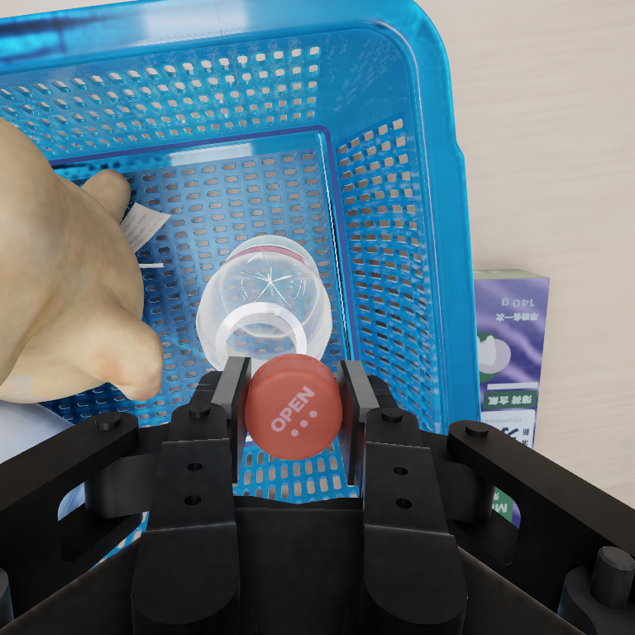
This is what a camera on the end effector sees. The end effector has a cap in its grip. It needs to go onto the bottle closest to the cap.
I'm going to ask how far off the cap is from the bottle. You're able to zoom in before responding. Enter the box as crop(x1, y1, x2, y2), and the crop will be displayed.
crop(190, 260, 440, 510)
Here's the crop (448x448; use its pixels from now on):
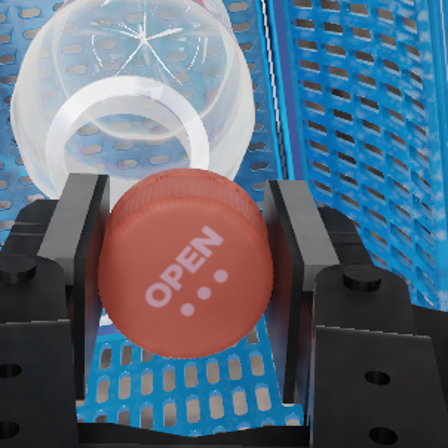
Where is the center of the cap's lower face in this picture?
(185, 246)
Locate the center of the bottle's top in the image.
(127, 156)
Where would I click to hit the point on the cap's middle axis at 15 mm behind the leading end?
(186, 281)
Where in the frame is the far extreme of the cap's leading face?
(181, 323)
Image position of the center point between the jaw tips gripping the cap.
(186, 242)
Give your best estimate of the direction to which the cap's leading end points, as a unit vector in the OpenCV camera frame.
[-0.05, -0.21, 0.98]
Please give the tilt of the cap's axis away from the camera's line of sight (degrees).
22 degrees
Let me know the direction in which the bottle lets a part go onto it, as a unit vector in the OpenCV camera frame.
[-0.07, -0.23, 0.97]
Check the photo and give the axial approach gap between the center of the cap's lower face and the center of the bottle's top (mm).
22.3 mm
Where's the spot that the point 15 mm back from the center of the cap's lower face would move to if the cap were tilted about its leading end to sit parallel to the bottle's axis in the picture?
(187, 283)
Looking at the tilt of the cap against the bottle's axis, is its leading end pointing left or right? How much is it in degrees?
Right, 1 degree
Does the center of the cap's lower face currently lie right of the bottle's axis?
Yes
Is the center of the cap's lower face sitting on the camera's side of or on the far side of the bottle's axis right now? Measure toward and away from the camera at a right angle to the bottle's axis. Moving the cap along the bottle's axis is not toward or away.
Far side
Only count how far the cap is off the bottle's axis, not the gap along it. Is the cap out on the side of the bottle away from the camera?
Yes
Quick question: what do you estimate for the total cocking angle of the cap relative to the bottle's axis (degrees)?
1 degree
